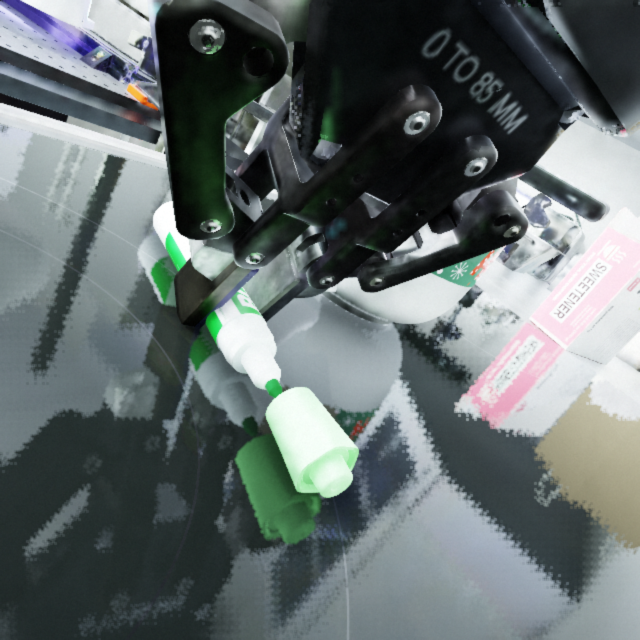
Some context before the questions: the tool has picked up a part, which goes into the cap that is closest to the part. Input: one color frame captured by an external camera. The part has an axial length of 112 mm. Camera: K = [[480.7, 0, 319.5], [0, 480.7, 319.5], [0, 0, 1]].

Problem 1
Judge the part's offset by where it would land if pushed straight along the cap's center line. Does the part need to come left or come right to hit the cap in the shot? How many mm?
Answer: Right, 1.3 mm
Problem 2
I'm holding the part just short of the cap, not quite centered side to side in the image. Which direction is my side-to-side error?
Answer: Leftward.
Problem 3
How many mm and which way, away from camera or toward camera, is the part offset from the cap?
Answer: 0.9 mm away from the camera.
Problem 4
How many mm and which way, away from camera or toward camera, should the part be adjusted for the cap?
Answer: 0.9 mm toward the camera.
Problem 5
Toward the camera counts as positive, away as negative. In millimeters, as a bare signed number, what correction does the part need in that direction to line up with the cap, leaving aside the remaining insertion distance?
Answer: 0.9
